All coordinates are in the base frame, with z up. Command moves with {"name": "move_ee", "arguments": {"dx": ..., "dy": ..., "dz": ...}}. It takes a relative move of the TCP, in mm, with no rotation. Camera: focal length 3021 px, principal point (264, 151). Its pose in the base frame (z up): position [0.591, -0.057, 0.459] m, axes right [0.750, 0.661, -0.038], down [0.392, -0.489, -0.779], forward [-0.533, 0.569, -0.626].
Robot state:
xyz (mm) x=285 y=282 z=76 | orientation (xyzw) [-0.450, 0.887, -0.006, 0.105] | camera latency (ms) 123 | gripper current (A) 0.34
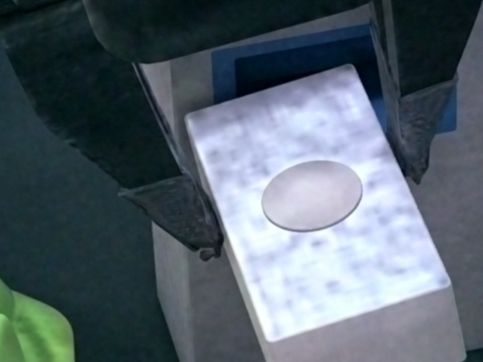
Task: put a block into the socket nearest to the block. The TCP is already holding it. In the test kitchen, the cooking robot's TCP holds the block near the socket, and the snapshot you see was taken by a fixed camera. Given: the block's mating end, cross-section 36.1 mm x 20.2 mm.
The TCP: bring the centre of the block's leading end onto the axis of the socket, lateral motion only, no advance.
{"name": "move_ee", "arguments": {"dx": 8, "dy": 11, "dz": 4}}
